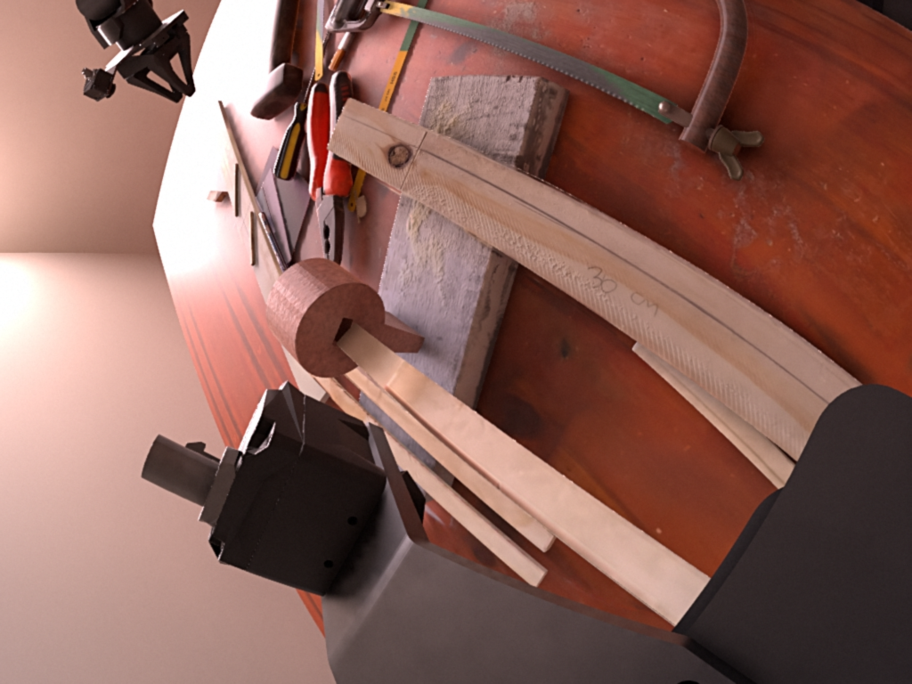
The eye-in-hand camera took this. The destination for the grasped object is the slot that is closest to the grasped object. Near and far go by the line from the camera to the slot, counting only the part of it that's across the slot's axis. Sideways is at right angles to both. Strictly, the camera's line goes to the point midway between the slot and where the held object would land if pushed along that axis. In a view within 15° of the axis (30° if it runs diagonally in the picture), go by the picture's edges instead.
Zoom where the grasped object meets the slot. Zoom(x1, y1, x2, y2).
zoom(300, 260, 400, 360)
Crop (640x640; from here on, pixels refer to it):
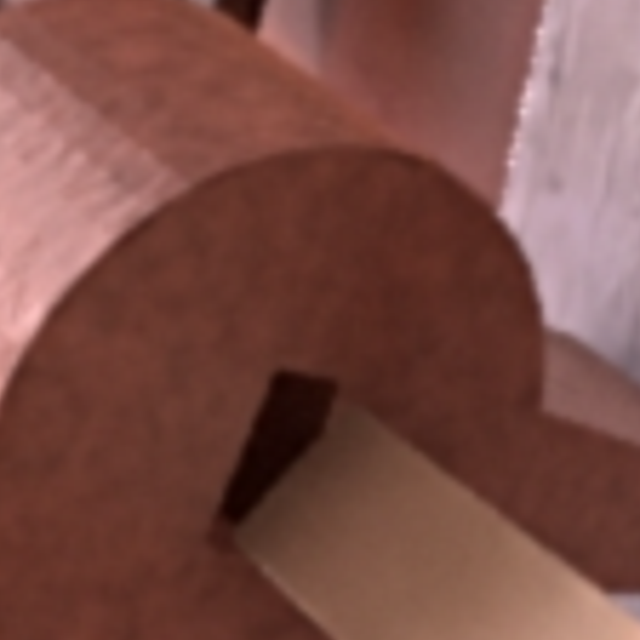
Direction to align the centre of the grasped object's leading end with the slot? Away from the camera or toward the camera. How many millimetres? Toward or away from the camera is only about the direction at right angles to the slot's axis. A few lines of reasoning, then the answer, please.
Leading end at (308, 487), slot at (274, 465)
Gap along the axis ≈ 0.6 mm
Pushed straight in, it lands at (304, 484)
Its miss has a component of 35.0 px away from the camera
Scale that way ≈ 8.06 px/mm
Offset = 35.0 / 8.06 = 4.3 mm
=> toward, 4.3 mm
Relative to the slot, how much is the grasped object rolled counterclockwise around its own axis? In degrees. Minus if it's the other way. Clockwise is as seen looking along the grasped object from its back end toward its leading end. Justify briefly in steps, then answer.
Across its leading end, its midline runs from (245, 552) to (370, 421)
Matched to the slot, that would run from (277, 570) to (339, 402)
So it's rolled about 28° clockwise
=> -28
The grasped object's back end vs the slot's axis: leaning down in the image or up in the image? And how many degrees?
0 deg
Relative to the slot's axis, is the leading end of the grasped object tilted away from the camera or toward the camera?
away
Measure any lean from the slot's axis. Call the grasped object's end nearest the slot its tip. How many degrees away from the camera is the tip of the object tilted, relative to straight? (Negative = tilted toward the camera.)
11°
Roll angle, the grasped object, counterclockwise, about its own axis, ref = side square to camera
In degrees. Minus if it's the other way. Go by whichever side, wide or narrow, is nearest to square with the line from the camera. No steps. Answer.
-4
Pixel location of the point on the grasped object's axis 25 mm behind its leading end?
(432, 592)
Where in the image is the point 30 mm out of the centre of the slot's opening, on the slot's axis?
(462, 629)
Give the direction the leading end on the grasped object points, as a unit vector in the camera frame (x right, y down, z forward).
[-0.60, -0.36, 0.72]
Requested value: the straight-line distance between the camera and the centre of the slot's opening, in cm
26.8 cm
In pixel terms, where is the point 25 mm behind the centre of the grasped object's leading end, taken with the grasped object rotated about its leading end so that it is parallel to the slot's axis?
(463, 621)
